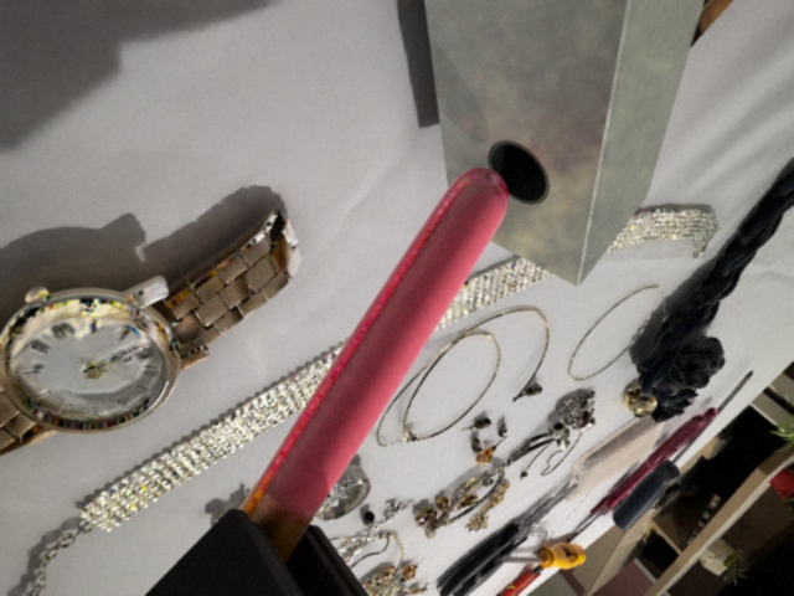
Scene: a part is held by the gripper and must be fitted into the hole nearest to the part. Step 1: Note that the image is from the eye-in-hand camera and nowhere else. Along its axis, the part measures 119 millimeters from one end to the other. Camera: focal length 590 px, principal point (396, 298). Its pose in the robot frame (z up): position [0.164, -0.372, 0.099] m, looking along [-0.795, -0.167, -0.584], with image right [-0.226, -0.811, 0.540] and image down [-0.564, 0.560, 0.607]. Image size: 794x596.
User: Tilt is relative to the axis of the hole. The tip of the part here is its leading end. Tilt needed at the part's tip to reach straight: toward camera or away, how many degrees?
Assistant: Away, 8°
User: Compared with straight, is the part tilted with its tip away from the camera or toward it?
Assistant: It's tilted with its tip toward the camera.
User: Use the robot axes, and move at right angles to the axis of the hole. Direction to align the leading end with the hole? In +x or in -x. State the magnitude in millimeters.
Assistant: 1.8 mm -x
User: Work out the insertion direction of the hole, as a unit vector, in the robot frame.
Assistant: [0.00, -0.96, -0.28]
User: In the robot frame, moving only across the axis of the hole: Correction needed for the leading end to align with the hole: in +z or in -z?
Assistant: +z
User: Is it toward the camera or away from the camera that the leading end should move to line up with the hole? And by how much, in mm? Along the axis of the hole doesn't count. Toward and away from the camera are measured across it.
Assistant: 0.0 mm
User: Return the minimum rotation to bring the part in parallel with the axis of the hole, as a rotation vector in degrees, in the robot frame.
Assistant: [-3, 3, -11]
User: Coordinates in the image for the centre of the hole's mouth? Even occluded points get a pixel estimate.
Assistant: (517, 173)
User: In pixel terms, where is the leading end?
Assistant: (494, 175)
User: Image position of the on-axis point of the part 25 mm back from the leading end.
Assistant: (425, 281)
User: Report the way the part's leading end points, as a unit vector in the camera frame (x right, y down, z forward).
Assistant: [0.54, -0.82, 0.19]
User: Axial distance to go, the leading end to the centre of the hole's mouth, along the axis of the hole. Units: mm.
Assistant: 3.8 mm
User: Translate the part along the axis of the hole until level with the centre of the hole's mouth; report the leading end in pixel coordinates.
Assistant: (505, 162)
